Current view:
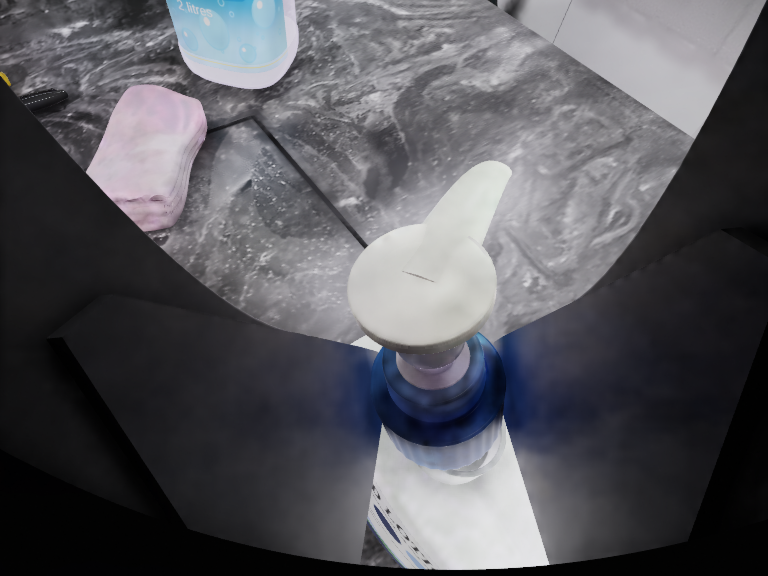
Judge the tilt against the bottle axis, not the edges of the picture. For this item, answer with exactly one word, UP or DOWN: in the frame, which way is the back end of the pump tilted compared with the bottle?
UP
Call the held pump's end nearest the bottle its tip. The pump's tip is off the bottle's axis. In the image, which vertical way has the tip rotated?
Down
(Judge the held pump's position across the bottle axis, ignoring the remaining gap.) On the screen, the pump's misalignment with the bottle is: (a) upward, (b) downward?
(a) upward
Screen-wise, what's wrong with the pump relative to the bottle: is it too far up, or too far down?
It's too far up on the screen.
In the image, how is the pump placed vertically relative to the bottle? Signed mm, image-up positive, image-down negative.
+1.4 mm
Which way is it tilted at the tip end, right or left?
right
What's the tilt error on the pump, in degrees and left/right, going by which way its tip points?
15.0° right
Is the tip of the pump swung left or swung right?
It's swung right.
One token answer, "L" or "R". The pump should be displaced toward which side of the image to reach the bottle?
R
